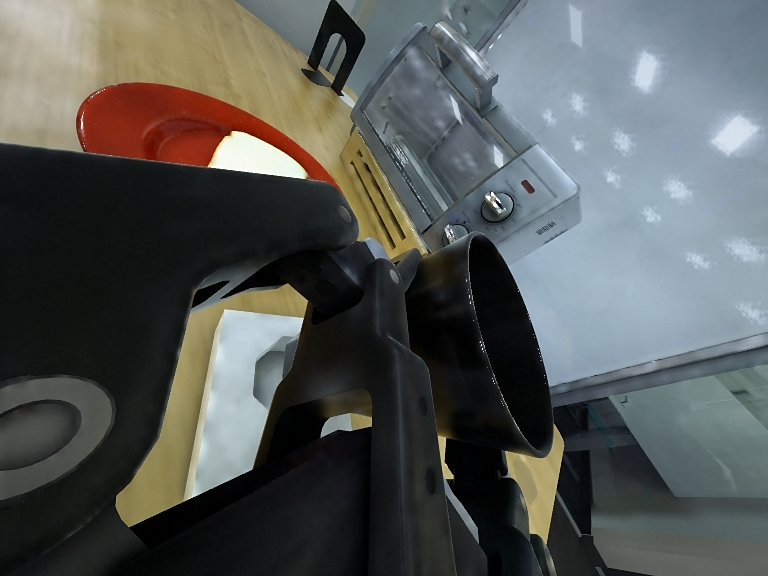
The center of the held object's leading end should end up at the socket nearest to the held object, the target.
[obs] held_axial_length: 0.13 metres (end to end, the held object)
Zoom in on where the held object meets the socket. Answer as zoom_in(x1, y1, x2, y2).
zoom_in(160, 120, 540, 500)
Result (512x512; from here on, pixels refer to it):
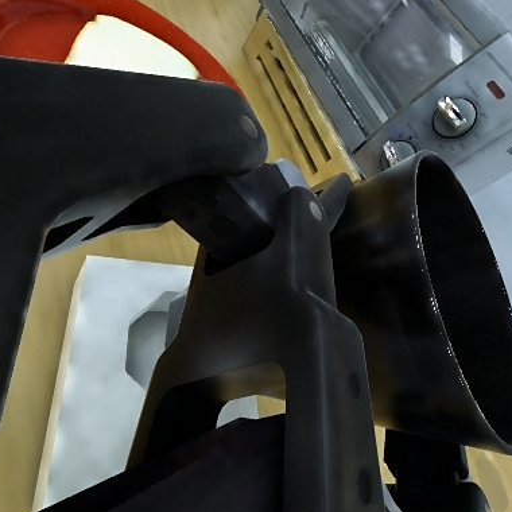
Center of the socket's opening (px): [185, 342]
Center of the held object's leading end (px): [212, 326]
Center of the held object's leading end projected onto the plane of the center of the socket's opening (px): [201, 333]
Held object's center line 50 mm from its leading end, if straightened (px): [263, 290]

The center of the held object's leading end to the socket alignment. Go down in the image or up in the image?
Down

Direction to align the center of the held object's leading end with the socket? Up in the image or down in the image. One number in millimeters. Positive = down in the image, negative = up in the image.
+6.2

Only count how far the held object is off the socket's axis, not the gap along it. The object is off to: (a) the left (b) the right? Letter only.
b

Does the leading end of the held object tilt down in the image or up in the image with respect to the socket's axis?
Up

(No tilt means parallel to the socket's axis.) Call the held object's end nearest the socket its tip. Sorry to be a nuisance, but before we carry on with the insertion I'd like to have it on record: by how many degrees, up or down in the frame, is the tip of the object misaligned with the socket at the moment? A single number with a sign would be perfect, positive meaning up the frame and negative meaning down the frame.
+10°
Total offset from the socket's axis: 9.5 mm
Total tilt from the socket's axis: 14 degrees
